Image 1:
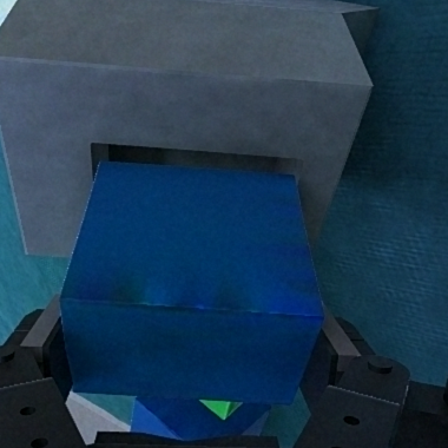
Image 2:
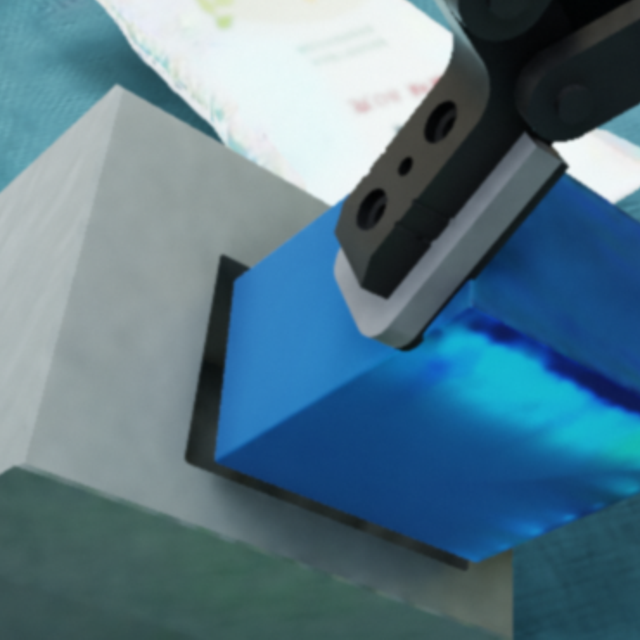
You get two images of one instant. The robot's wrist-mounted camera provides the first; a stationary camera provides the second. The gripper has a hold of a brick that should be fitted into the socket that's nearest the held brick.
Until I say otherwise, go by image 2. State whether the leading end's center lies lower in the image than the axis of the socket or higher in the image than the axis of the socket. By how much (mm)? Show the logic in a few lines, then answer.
Leading end at (357, 424), socket at (347, 416)
Gap along the axis ≈ 2.8 mm
Pushed straight in, it lands at (348, 429)
Its miss has a component of 12.1 px down in the image
Scale that way ≈ 5.18 px/mm
Offset = 12.1 / 5.18 = 2.3 mm
Answer: Lower, 2.3 mm
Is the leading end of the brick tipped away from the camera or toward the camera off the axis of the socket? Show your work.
If it were straight, the brick would be seen about 45° from end-on
It's seen about 48° from end-on
Its rear end leans 48 - 45 = 3° away from the camera, so its leading end points toward the camera
Answer: Toward
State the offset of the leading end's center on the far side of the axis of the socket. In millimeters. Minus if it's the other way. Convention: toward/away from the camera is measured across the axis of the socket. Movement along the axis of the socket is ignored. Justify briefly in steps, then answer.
Image 2: leading end at (357, 424), socket at (347, 416)
Image 1: leading end at (193, 214), socket at (192, 203)
Let g be the gap along the axis, d the offset away from image 2's camera, and s the offset downward in image 2
s ≈ 2.3 mm
In image 2 it looks 1.1 mm out along the axis: 0.7 g + 0.71 d - 0.01 s = 1.1
In image 1 it looks 3.8 mm out along the axis: 0.64 g - 0.44 d + 0.63 s = 3.8
Solving: g = 2.8 mm, d = -1.2 mm
Answer: -1.2
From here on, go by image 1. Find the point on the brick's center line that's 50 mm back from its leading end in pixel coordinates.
(191, 322)
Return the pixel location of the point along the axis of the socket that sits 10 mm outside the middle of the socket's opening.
(192, 222)
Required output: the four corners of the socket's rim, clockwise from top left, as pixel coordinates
(90, 142), (305, 158), (277, 254), (97, 241)
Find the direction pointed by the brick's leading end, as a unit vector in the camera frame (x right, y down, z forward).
[0.03, -0.69, 0.72]
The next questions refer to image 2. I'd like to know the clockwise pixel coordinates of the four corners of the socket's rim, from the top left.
(220, 252), (473, 380), (469, 572), (183, 462)
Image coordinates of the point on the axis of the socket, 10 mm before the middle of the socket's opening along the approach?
(381, 400)
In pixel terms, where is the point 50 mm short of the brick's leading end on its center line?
(551, 317)
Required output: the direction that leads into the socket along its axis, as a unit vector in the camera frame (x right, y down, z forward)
[-0.66, 0.40, 0.64]
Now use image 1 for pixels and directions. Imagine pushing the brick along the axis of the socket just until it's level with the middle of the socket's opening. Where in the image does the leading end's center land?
(193, 209)
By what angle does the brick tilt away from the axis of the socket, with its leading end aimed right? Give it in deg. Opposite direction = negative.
0
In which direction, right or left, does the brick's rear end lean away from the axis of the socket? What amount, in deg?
0°
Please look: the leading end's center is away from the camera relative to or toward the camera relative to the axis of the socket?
Away
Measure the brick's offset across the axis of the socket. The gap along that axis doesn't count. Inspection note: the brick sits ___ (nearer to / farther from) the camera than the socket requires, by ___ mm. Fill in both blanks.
Farther from, 2.6 mm
